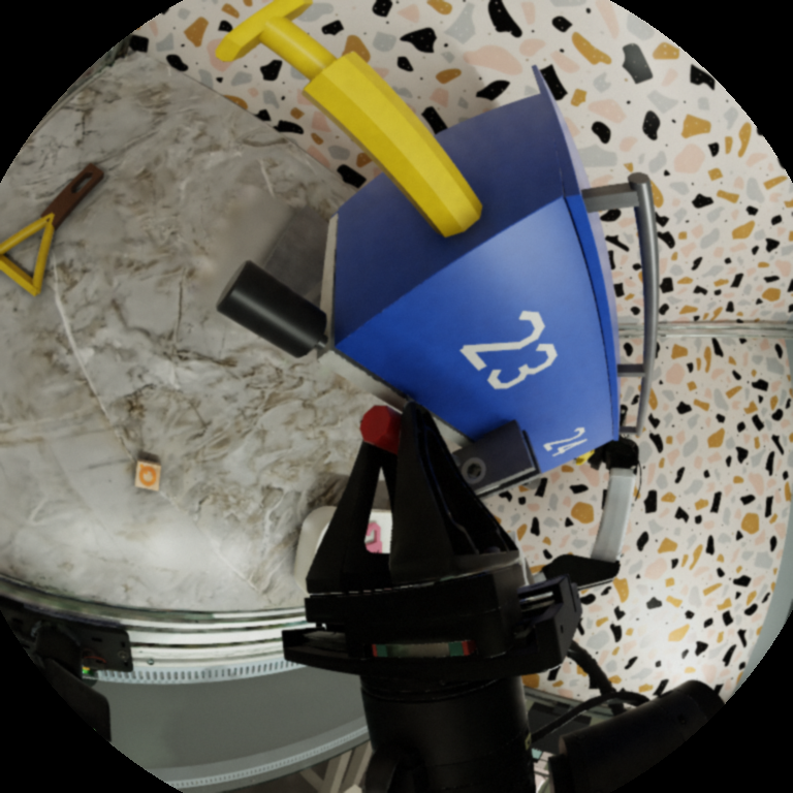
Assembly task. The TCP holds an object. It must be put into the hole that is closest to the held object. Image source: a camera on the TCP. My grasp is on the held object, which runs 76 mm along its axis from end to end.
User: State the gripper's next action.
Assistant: Move the object 8 mm towards the camera. Then guide it straight in.
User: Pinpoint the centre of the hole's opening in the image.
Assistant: x=473, y=470
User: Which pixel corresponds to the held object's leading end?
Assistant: x=458, y=463
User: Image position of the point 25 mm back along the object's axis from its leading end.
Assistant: x=437, y=453
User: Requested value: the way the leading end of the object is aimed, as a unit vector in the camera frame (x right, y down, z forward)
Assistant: [0.60, 0.38, 0.70]
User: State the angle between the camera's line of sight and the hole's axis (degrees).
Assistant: 27.7°
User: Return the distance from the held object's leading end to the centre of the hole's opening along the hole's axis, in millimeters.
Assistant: 6 mm
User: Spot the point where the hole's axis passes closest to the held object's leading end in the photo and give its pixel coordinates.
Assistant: x=469, y=468
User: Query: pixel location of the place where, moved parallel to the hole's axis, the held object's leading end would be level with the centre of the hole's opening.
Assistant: x=462, y=466
